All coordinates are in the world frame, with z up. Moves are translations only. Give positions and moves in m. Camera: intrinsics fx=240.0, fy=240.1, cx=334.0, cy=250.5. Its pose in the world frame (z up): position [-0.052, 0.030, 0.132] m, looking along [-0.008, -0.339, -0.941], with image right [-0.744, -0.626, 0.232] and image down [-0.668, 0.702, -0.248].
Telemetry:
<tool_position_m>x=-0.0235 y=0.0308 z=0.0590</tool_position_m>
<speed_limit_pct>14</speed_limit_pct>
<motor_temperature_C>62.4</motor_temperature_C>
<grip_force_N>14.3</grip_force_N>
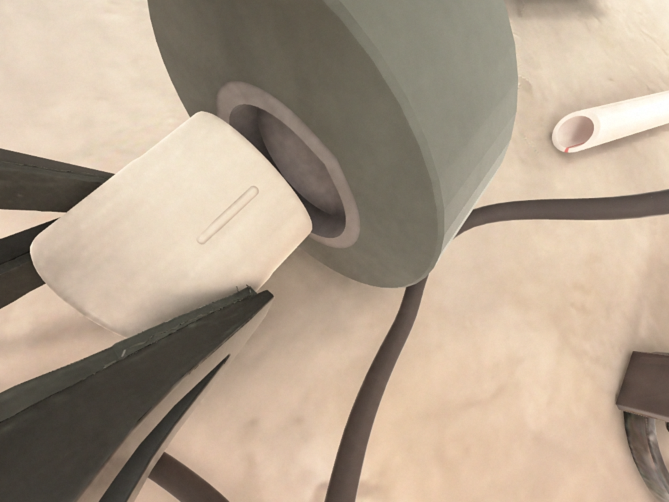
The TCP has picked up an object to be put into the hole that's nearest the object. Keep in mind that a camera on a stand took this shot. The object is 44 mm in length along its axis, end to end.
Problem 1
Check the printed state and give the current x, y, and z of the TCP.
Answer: x=-0.0235 y=0.0308 z=0.0590
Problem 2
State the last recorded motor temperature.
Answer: 62.4 C
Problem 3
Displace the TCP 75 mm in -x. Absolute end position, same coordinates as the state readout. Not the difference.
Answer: x=-0.0985 y=0.0308 z=0.0590
